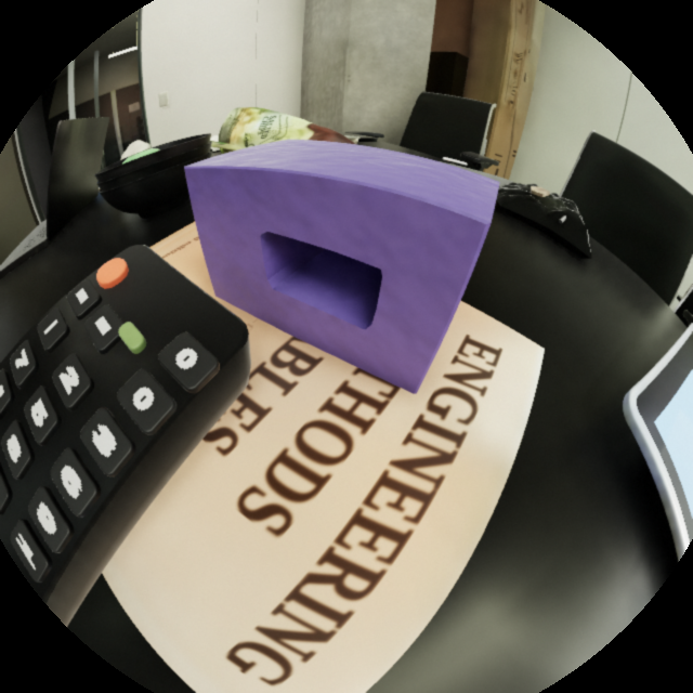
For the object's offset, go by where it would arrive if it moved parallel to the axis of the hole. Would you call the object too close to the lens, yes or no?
Yes
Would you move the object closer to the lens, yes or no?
No
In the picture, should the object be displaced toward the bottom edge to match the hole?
Yes
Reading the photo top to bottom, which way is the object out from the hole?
Toward the top
